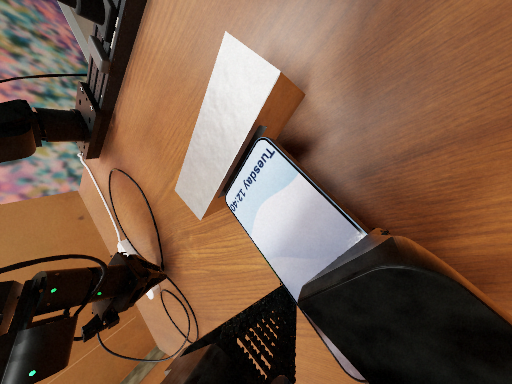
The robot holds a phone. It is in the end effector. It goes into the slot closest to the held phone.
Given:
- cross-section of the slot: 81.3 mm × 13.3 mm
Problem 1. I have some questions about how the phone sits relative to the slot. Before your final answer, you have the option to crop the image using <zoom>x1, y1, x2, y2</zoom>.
<zoom>140, 90, 370, 320</zoom>
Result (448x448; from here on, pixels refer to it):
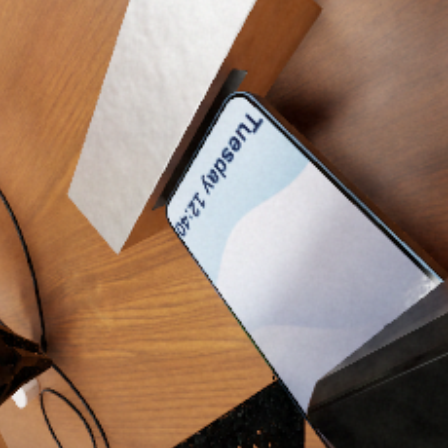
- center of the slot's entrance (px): (193, 149)
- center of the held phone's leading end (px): (198, 156)
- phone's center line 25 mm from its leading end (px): (231, 196)
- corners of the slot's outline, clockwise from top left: (232, 68), (248, 70), (168, 203), (150, 211)
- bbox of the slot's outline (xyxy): [150, 68, 248, 211]
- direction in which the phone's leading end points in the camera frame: [-0.59, -0.72, 0.35]
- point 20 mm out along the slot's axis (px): (223, 179)
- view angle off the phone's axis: 60.0°
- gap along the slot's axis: 5 mm
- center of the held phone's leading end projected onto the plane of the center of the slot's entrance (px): (191, 149)
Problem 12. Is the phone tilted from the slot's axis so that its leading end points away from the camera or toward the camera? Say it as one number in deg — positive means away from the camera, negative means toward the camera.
8.7
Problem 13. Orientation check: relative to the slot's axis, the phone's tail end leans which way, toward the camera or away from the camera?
toward
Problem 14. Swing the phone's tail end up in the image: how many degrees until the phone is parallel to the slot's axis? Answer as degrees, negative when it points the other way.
4.8
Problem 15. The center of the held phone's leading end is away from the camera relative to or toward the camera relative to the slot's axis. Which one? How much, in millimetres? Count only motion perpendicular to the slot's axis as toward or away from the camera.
Can't tell exactly from this view: probably between 7 mm toward and 3 mm away. A closer look or another angle would help.
